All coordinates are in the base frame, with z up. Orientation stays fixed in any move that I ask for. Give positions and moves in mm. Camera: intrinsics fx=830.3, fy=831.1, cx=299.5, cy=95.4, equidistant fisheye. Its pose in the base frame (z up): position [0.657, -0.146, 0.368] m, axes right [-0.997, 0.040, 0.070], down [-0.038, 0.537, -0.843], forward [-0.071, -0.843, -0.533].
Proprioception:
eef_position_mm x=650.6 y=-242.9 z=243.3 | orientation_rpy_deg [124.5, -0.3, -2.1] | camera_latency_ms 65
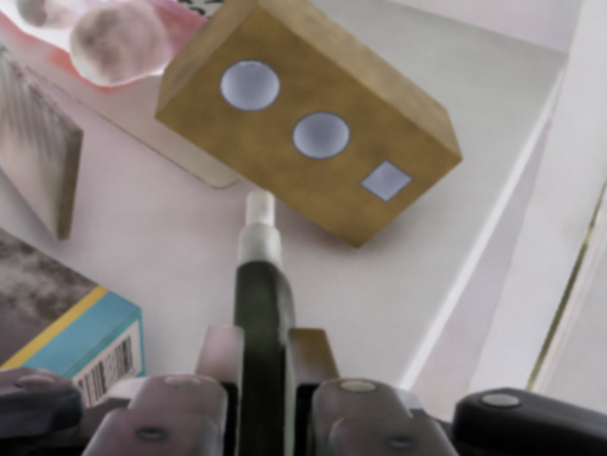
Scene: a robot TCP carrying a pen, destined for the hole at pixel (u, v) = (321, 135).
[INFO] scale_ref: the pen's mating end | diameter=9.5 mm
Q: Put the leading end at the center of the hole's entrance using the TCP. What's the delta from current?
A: x=-15.0 y=-23.3 z=1.3
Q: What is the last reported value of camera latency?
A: 65 ms
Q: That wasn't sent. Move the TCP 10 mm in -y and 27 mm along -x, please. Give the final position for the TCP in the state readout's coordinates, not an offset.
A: x=623.6 y=-252.9 z=243.3
